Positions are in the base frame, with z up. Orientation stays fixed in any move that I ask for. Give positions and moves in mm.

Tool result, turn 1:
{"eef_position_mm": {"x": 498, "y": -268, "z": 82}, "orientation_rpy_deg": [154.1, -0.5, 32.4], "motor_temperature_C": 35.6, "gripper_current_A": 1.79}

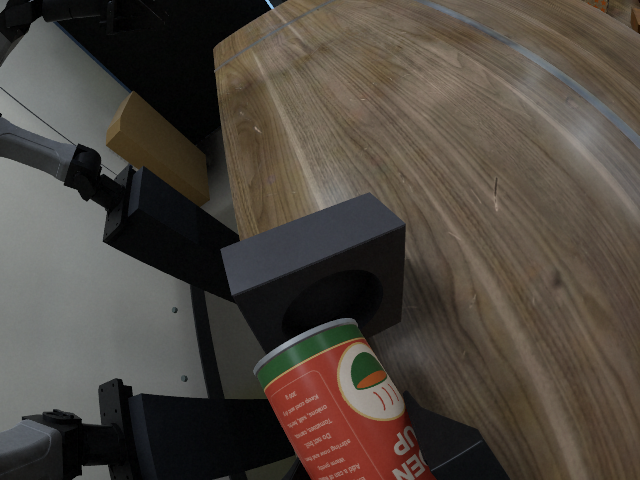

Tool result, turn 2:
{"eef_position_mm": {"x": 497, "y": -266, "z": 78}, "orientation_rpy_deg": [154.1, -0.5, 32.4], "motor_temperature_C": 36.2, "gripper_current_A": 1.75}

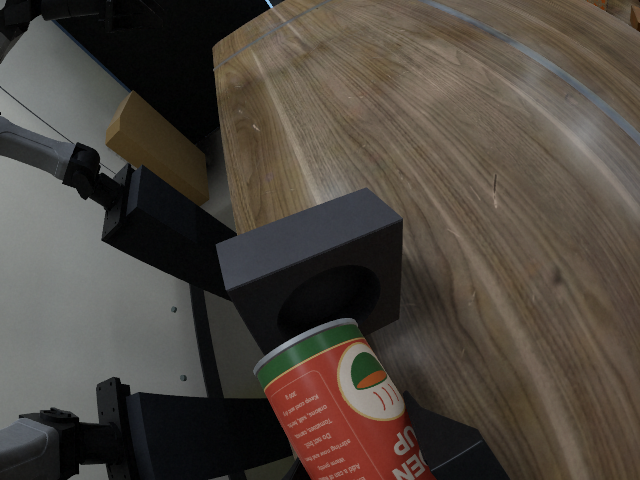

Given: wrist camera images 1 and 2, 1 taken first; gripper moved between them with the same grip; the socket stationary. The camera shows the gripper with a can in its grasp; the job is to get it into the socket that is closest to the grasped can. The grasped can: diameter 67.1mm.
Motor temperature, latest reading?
36.2 C

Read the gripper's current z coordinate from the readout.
78 mm
